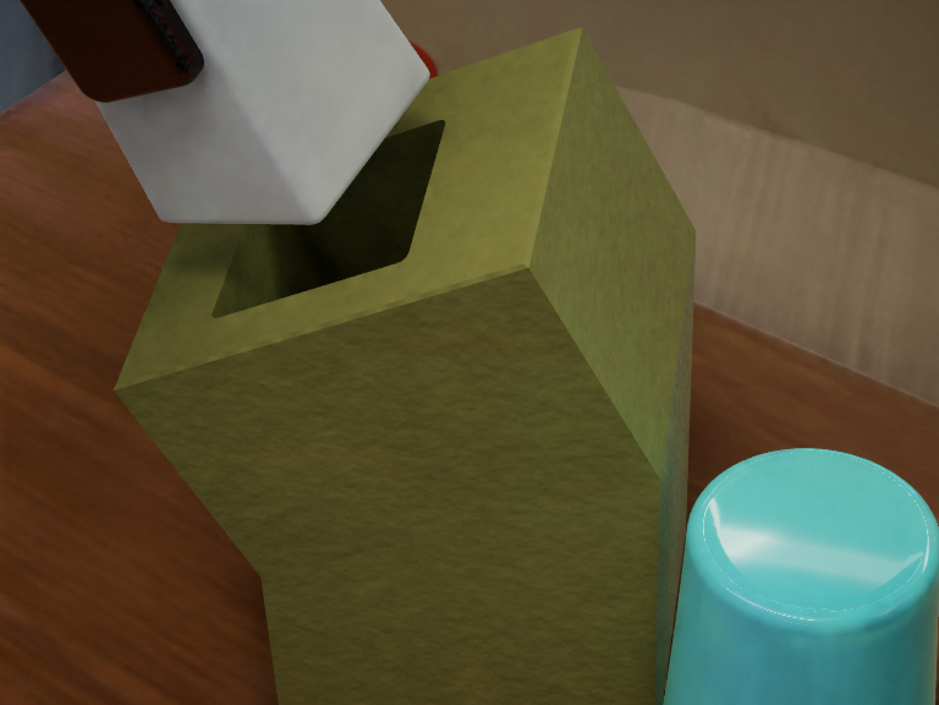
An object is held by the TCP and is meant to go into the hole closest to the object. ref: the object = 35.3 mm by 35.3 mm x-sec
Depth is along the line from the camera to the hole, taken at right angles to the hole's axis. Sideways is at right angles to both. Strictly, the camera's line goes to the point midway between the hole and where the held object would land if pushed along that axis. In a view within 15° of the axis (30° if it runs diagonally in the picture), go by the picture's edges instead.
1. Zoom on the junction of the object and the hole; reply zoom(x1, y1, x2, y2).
zoom(140, 0, 620, 480)
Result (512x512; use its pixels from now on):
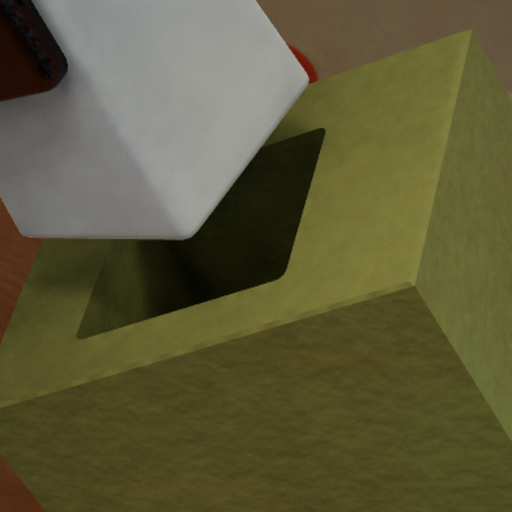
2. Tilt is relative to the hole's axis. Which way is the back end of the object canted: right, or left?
It's canted right.
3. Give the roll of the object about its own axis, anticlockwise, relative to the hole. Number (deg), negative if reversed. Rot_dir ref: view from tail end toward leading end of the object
-22
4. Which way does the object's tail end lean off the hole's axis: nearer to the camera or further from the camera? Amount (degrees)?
Nearer, 1°
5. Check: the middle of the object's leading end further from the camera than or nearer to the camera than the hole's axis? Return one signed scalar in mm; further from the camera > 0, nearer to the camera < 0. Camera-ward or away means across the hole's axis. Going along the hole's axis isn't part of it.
+0.3
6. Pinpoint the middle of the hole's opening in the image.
(202, 232)
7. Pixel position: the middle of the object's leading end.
(167, 161)
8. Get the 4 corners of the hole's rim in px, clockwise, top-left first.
(129, 191), (327, 125), (284, 277), (73, 341)
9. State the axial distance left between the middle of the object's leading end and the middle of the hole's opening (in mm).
12.9 mm
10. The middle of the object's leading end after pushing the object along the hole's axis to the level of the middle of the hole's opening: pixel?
(210, 225)
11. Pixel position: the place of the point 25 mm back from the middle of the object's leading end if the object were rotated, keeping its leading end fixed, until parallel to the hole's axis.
(78, 29)
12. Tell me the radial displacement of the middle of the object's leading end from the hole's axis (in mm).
1.6 mm
